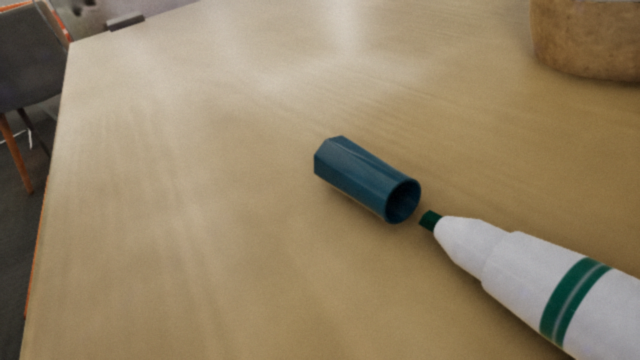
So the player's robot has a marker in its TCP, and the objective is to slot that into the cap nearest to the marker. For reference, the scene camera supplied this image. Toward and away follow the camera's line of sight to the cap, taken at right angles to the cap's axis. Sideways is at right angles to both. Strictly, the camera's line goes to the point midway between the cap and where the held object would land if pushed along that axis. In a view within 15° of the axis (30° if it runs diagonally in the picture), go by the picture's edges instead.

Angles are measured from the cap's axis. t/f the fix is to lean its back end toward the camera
false
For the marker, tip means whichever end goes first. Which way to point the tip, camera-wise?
Toward the camera.
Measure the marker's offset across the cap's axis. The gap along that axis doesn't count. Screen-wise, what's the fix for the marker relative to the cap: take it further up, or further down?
Take it further up on the screen.
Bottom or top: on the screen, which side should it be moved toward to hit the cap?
top
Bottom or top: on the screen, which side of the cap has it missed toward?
bottom
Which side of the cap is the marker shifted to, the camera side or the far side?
The far side, 1.9 mm.
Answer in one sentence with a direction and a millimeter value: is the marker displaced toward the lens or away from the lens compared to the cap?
It is displaced 1.9 mm away from the lens.
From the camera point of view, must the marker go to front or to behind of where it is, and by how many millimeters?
To front, 1.9 mm
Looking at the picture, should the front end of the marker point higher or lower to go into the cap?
higher
